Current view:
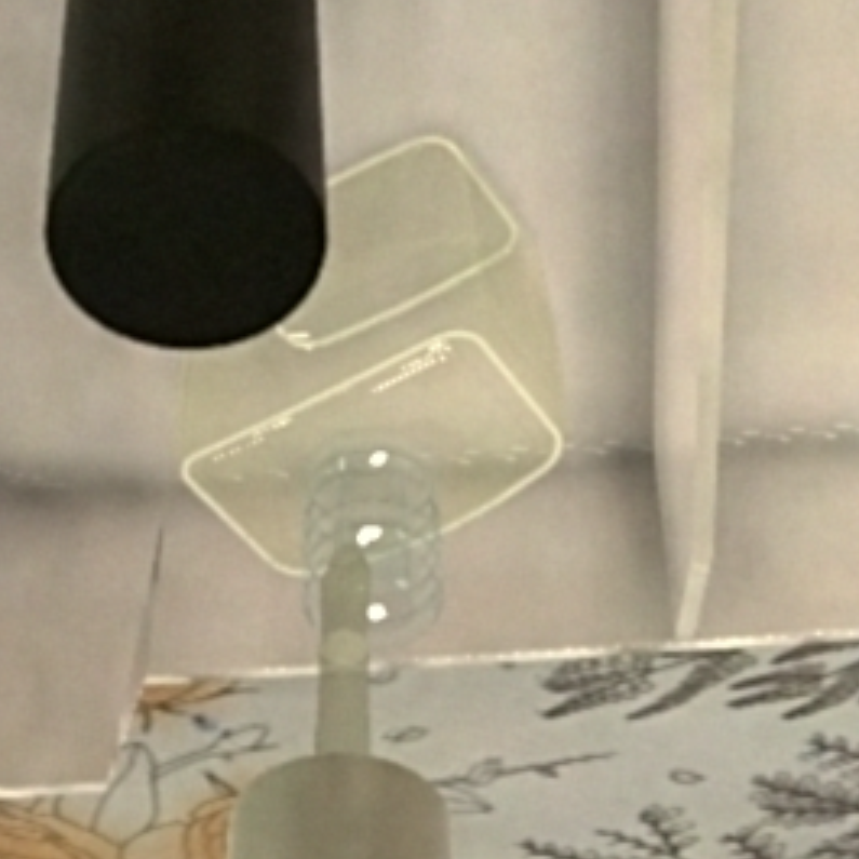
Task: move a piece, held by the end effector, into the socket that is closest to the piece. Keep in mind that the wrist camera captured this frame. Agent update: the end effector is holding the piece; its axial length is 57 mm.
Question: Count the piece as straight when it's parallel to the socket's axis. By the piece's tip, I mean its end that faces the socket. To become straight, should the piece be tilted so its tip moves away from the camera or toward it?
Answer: It should be tilted so its tip moves toward the camera.
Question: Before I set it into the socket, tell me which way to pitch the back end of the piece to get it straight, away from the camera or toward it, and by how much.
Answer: Away from the camera by 4°
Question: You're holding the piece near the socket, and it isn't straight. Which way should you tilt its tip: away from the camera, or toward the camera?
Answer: toward
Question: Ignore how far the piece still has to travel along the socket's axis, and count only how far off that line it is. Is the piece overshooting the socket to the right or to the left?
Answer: left
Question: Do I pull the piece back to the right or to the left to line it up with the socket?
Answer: right
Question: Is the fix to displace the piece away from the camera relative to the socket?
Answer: Yes
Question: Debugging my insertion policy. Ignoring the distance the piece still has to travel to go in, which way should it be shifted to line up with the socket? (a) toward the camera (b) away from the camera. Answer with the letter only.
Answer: b
